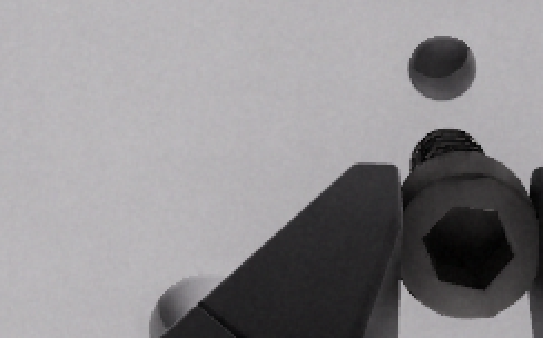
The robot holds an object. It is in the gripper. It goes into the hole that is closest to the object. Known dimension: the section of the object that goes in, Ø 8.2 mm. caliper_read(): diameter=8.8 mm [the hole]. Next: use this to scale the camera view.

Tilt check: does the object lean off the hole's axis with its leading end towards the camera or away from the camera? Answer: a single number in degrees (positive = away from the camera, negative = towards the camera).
9
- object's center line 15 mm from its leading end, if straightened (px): [460, 225]
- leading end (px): [447, 164]
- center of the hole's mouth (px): [442, 68]
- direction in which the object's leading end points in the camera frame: [0.00, -0.08, 1.00]
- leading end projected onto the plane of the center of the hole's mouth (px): [427, 74]
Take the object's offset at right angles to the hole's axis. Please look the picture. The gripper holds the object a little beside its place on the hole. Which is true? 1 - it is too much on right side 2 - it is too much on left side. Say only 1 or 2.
2
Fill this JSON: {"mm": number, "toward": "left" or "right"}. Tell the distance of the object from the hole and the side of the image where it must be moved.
{"mm": 2.1, "toward": "right"}
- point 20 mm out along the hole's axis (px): [456, 121]
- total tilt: 9 degrees
